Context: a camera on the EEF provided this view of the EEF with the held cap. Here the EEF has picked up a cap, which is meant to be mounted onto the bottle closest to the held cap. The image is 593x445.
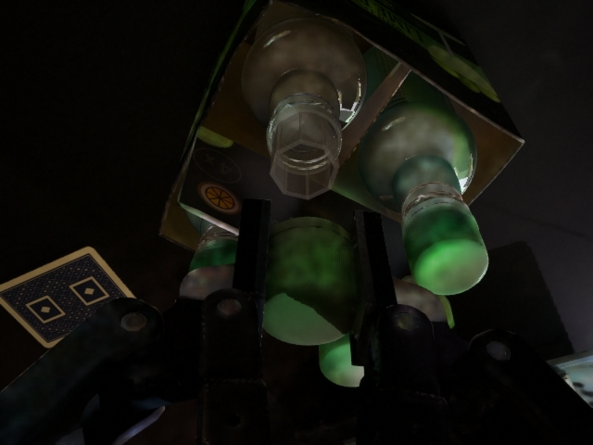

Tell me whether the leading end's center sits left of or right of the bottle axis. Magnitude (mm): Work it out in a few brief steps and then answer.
Leading end at [308, 249], bottle at [304, 170]
Gap along the axis ≈ 26.8 mm
Pushed straight on, it lands at [307, 196]
Its miss has a component of 3.1 px right
Scale that way ≈ 3.33 px/mm
Offset = 3.1 / 3.33 = 0.9 mm
So: right, 0.9 mm

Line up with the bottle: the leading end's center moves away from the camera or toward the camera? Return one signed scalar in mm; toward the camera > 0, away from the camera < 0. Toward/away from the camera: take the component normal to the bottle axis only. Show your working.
Leading end at [308, 249], bottle at [304, 170]
Gap along the axis ≈ 26.8 mm
Pushed straight on, it lands at [307, 196]
Its miss has a component of 25.9 px away from the camera
Scale that way ≈ 2.86 px/mm
Offset = 25.9 / 2.86 = 9.1 mm
So: 9.1

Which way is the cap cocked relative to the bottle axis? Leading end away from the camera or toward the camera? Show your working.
If it were straight, the cap would be seen about 37° from end-on
It's seen about 47° from end-on
Its tail end leans 47 - 37 = 10° away from the camera, so its leading end points toward the camera
So: toward
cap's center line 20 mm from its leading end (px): [307, 309]
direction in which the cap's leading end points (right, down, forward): [0.02, -0.71, 0.71]
